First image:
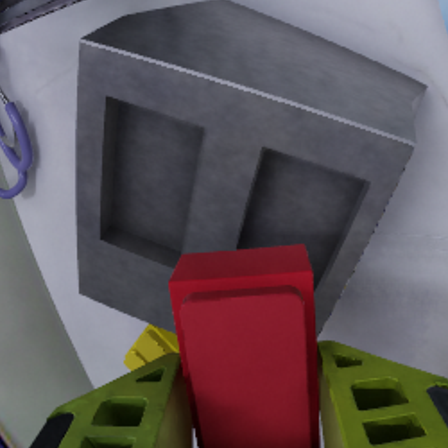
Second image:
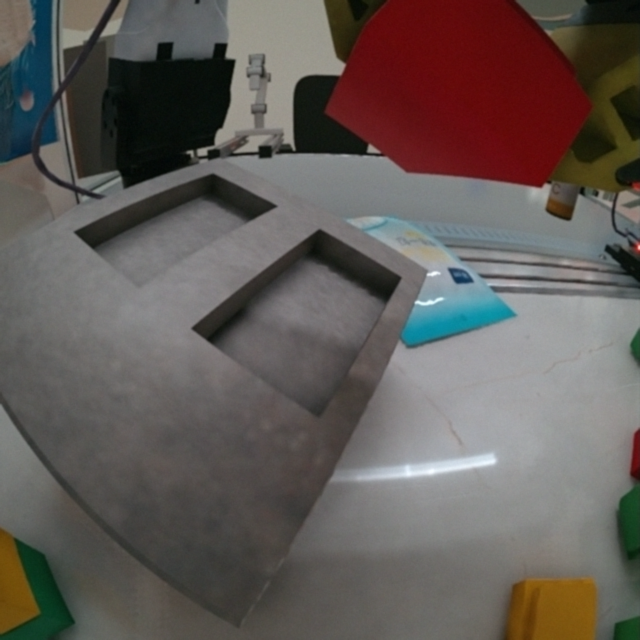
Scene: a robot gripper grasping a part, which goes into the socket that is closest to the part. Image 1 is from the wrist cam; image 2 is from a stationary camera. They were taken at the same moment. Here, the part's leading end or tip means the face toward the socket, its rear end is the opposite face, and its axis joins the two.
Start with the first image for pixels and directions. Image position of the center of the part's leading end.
[253, 356]
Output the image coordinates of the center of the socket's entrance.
[288, 242]
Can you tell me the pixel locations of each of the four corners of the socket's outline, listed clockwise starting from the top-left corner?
[262, 146], [371, 182], [308, 315], [222, 286]
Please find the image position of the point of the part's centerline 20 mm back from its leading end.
[252, 398]
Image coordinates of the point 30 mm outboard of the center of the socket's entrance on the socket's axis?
[269, 303]
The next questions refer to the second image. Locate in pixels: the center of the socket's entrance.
[319, 296]
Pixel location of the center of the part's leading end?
[396, 130]
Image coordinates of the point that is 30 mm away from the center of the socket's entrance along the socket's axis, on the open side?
[359, 208]
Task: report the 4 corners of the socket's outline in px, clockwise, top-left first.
[190, 328], [319, 228], [402, 277], [320, 418]
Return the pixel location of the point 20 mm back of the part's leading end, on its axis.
[445, 69]
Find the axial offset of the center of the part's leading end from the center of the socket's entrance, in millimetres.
50.9 mm
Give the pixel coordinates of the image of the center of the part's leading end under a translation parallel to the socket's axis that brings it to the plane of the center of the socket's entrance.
[320, 296]
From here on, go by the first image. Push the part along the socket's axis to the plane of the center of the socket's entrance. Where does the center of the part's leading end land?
[289, 242]
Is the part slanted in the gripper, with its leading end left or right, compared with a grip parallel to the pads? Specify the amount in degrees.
Right, 1 degree
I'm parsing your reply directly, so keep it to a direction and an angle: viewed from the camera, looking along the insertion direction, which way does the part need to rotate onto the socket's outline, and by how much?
clockwise 21°
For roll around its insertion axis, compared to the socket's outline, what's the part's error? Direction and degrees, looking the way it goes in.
Counterclockwise 21°
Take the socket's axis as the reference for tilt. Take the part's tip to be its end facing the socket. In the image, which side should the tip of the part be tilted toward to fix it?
Right
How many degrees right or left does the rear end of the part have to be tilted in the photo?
8° left.
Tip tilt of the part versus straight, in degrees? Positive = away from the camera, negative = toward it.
+25°
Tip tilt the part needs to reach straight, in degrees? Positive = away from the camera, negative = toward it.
-25°
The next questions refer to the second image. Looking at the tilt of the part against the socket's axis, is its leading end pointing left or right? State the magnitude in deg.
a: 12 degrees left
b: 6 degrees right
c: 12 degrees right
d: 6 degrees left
a
